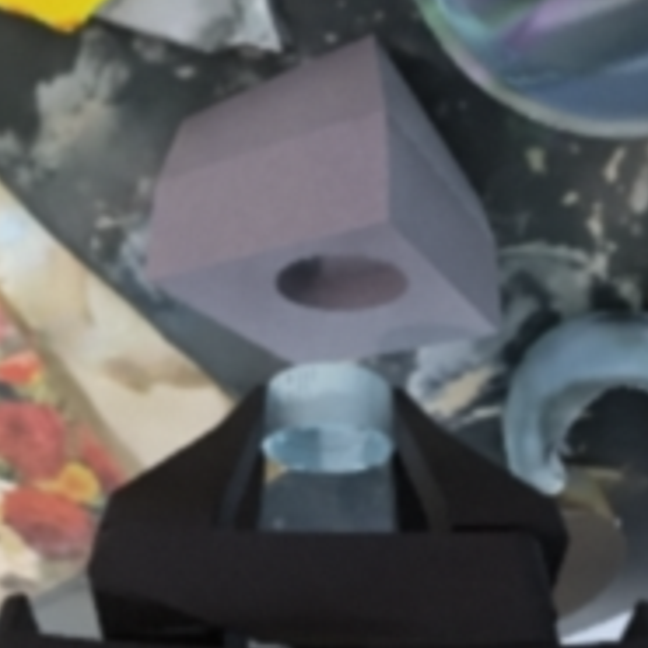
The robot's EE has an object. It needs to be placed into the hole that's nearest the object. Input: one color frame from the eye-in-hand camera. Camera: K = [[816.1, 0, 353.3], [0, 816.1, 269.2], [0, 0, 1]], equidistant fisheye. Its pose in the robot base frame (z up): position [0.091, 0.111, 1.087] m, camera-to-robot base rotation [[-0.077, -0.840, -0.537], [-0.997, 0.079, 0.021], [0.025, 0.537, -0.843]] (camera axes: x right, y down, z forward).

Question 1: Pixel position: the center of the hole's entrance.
[341, 285]
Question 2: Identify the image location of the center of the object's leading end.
[328, 389]
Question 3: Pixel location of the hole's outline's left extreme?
[274, 284]
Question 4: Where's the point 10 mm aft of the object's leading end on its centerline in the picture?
[328, 426]
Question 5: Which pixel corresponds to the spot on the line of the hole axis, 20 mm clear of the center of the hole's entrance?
[340, 360]
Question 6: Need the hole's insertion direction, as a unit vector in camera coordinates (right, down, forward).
[0.00, -0.90, 0.43]
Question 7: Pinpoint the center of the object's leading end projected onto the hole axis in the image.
[340, 382]
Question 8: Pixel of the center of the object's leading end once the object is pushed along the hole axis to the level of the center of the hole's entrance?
[330, 294]
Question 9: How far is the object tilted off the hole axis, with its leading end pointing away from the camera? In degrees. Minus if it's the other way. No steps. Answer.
8.7
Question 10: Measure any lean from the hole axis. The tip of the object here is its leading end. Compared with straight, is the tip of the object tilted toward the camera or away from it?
The tip is tilted 8.7° away from the camera.
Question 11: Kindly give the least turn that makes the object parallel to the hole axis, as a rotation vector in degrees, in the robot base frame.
[-1, -9, 0]
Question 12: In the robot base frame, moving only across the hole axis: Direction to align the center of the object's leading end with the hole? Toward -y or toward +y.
-y
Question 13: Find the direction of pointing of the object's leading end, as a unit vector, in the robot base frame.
[0.39, -0.04, -0.92]
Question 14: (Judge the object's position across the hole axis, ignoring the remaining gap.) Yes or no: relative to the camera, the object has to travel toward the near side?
Yes
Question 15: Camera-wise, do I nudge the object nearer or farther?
nearer
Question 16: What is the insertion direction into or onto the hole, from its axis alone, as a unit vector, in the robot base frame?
[0.52, -0.07, -0.85]
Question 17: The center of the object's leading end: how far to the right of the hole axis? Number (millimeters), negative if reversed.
-2.8
